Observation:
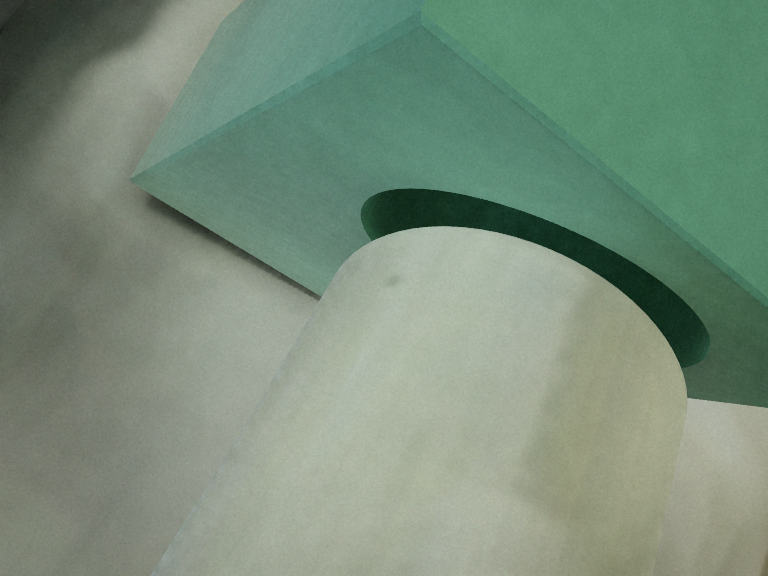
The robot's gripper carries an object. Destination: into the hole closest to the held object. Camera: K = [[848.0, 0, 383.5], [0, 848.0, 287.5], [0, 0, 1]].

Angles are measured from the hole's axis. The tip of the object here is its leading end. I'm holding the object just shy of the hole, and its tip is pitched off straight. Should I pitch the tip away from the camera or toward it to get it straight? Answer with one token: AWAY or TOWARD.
TOWARD

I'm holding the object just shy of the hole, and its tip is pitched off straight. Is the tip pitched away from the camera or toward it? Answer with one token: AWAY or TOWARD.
AWAY

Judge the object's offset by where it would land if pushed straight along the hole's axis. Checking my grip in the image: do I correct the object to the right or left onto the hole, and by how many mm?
Left, 0.6 mm

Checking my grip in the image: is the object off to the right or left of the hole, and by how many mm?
Right, 0.6 mm
